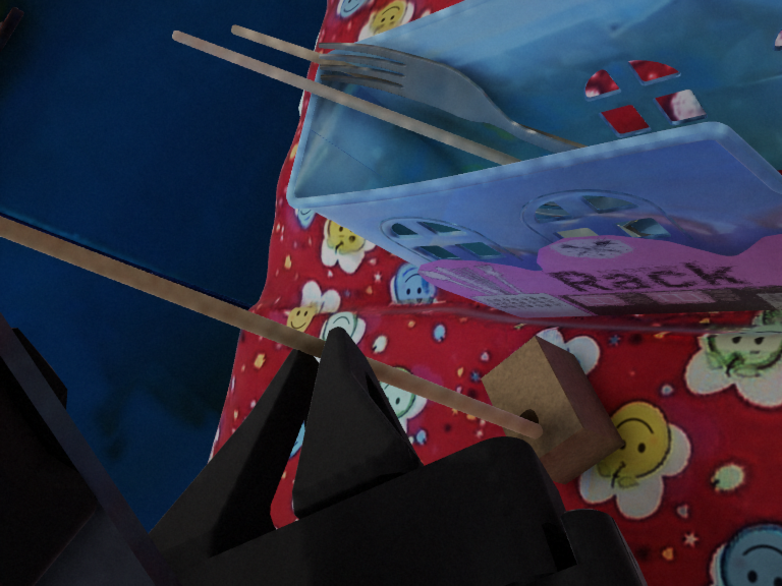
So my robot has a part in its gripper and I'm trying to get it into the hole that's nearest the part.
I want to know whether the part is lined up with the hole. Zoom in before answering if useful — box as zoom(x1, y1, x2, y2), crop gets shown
zoom(470, 370, 590, 490)
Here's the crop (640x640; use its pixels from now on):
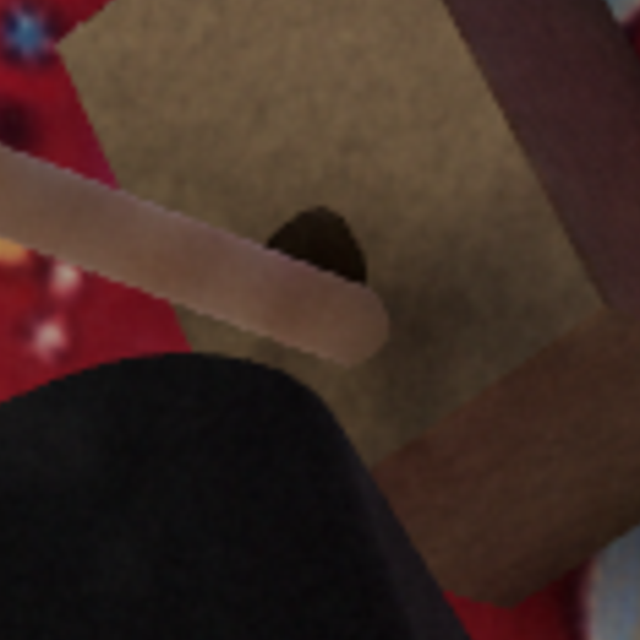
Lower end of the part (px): [361, 328]
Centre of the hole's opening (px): [309, 273]
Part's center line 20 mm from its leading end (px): [179, 259]
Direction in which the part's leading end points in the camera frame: [0.68, 0.34, 0.65]
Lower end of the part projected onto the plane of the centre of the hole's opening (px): [379, 334]
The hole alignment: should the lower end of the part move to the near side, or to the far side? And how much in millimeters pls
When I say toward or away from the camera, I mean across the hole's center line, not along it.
6.7 mm to the far side
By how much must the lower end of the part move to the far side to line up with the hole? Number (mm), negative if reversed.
+6.7
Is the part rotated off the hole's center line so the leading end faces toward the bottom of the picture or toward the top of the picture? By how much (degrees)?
1° down
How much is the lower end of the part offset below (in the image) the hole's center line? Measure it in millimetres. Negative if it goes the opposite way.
+2.2
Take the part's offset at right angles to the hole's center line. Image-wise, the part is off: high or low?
Low
